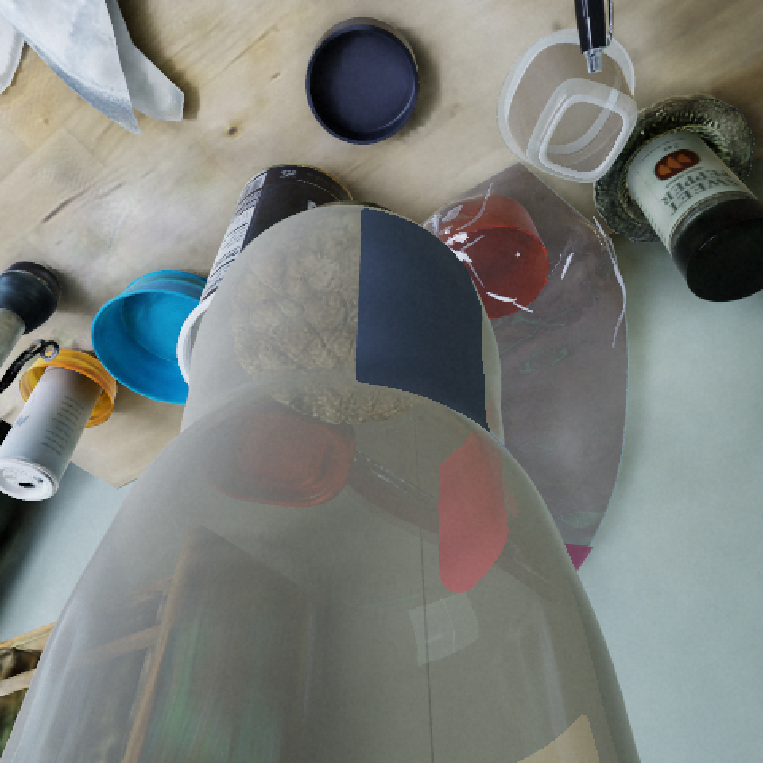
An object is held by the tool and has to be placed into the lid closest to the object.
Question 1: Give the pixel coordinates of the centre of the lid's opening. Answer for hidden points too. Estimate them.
(362, 88)
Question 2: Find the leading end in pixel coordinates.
(351, 278)
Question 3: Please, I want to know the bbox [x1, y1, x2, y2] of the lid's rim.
[309, 29, 414, 140]
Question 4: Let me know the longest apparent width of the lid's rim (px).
112 px
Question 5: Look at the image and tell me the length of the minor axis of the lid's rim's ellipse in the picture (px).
105 px
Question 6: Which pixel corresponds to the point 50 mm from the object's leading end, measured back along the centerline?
(347, 352)
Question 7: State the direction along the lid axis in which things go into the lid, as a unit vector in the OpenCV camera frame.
[0.02, -0.70, 0.72]
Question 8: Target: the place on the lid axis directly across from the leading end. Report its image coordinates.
(350, 266)
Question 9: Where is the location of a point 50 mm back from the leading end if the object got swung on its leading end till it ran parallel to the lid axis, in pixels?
(345, 374)
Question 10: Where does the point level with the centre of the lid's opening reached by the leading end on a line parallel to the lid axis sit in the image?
(362, 97)
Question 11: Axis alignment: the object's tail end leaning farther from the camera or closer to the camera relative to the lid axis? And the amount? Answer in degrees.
Closer, 9°
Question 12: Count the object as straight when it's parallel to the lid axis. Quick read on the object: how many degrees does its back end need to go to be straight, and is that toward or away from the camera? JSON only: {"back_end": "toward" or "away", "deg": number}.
{"back_end": "away", "deg": 9}
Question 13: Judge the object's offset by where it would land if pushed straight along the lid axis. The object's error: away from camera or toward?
Away from the camera.
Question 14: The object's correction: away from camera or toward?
Toward the camera.
